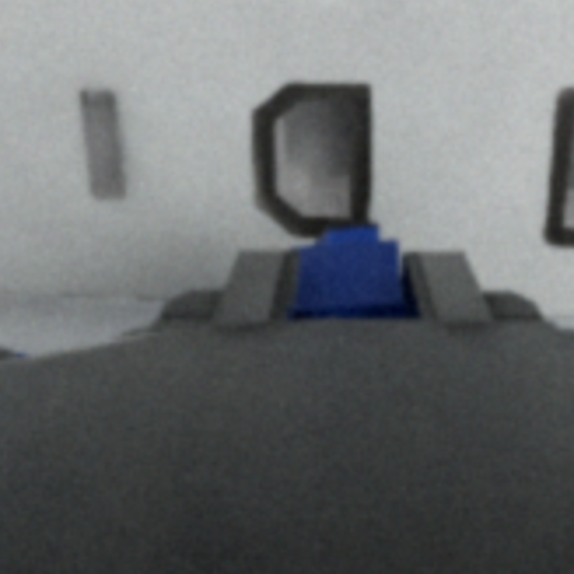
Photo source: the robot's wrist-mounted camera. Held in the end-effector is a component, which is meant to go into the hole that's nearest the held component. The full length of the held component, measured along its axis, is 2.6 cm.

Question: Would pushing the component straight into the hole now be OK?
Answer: Not yet. Tilt the component's tail end 2.9 deg left and 11.4 deg farther from the camera, pivoting on its leading end. Shift the component 6.9 mm left and 3.6 mm closer to the camera. Then slide it straight in.

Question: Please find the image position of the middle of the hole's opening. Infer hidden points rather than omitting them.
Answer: (312, 161)

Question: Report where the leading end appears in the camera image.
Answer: (351, 286)

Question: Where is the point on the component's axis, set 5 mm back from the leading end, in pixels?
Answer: (351, 304)

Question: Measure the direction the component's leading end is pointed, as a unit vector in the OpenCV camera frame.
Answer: [-0.06, -0.43, 0.90]

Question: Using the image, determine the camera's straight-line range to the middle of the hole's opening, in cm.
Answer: 19.6 cm

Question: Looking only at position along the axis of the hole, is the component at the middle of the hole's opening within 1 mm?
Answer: no

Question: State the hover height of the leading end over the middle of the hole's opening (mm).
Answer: 21.0 mm

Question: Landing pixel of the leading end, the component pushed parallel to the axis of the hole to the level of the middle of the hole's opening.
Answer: (362, 191)

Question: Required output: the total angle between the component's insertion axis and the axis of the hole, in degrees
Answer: 11.8 deg
